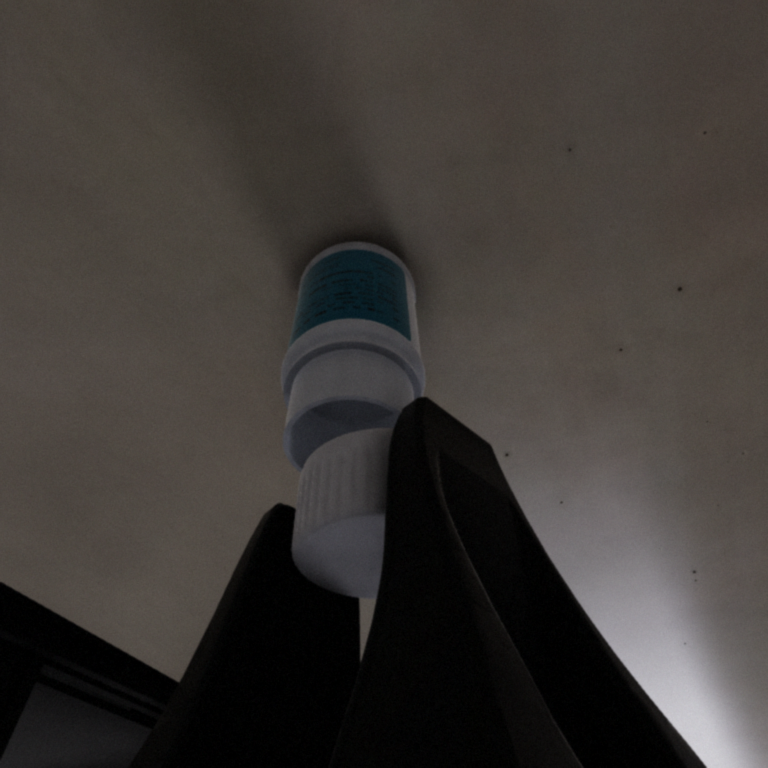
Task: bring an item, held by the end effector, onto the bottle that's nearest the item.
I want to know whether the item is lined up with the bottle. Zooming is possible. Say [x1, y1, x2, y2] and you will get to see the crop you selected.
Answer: [200, 290, 530, 620]
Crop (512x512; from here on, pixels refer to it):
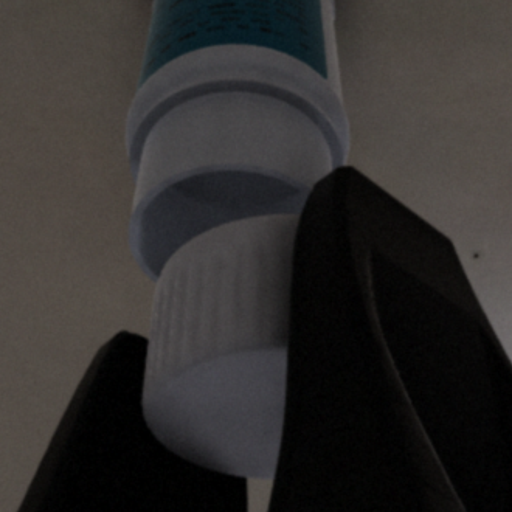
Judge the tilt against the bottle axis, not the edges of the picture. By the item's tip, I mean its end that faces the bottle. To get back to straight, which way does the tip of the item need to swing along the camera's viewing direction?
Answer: Away from the camera
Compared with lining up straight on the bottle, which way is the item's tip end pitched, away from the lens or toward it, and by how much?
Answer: Toward the lens, 4°
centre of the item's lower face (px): [286, 297]
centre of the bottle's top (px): [233, 242]
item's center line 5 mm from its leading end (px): [286, 329]
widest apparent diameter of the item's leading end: 262 px
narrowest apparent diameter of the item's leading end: 154 px
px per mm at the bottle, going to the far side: 4.7
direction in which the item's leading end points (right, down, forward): [-0.01, -0.70, 0.72]
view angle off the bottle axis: 47°
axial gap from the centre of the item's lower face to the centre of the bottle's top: 11 mm
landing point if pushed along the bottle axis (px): [285, 241]
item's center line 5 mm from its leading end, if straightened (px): [287, 327]
